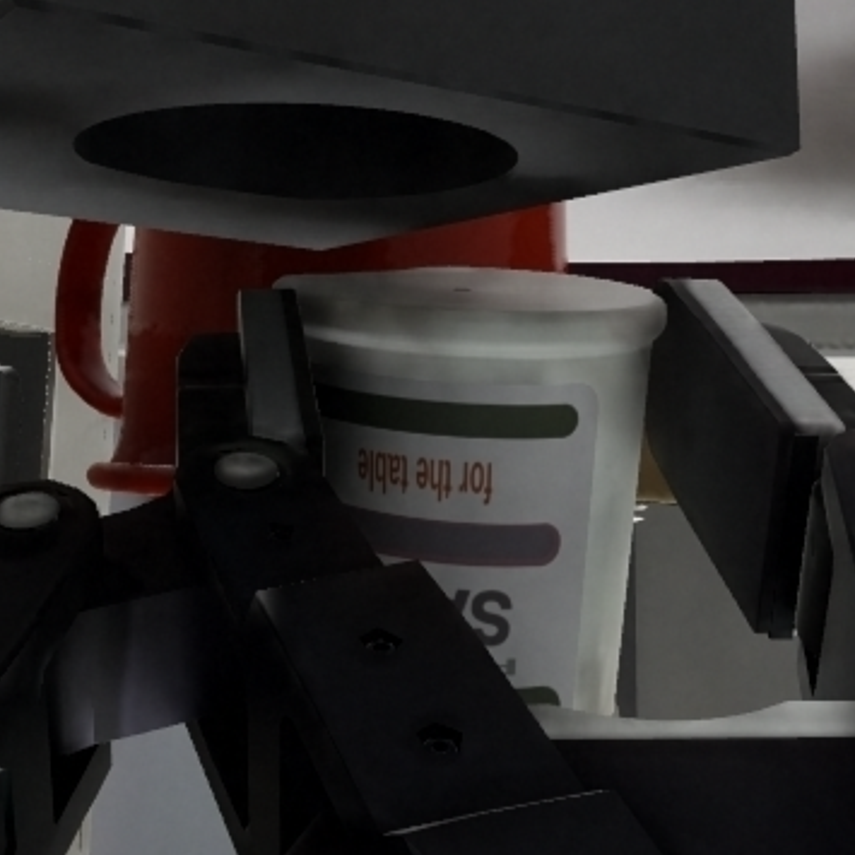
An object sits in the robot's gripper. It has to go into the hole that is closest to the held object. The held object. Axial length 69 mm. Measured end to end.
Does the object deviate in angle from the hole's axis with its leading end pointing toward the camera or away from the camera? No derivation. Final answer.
Toward
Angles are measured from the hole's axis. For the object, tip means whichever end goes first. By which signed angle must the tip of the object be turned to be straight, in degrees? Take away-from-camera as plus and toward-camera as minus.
+15°
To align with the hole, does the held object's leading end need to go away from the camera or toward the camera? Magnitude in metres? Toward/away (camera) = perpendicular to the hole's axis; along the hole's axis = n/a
Toward, 0.0244 m
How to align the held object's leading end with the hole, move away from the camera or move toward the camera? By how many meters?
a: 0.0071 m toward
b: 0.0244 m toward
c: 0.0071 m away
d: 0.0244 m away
b
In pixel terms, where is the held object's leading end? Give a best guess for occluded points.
(463, 283)
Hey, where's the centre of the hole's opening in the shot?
(292, 157)
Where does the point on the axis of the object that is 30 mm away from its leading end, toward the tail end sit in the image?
(456, 535)
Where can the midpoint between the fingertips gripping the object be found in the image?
(460, 363)
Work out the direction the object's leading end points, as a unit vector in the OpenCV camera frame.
[0.02, -1.00, -0.06]
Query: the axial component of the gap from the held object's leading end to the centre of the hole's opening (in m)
0.0092 m
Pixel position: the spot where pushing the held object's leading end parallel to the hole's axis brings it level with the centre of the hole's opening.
(464, 205)
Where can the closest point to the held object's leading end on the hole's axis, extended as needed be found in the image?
(289, 246)
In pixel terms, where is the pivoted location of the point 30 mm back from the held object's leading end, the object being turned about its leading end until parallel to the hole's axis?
(461, 547)
